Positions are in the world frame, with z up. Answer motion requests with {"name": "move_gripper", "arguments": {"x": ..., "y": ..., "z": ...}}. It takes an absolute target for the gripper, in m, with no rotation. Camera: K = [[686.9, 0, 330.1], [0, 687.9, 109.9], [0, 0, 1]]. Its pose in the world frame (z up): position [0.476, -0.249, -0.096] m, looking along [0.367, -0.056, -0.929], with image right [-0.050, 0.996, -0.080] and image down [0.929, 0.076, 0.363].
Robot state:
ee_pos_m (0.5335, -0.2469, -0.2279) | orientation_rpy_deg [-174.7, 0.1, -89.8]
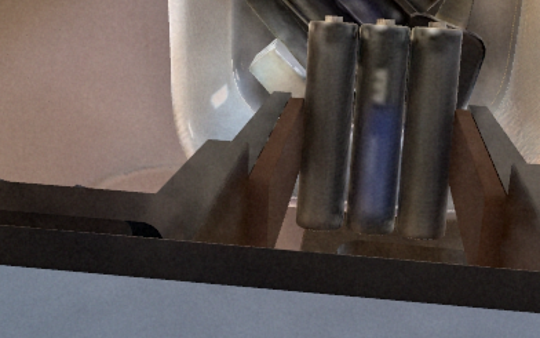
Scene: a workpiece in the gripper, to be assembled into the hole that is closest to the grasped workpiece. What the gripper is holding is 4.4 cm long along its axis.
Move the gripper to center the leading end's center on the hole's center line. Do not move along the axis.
{"name": "move_gripper", "arguments": {"x": 0.5335, "y": -0.2372, "z": -0.2364}}
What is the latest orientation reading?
[-174.7, 0.1, -89.8]
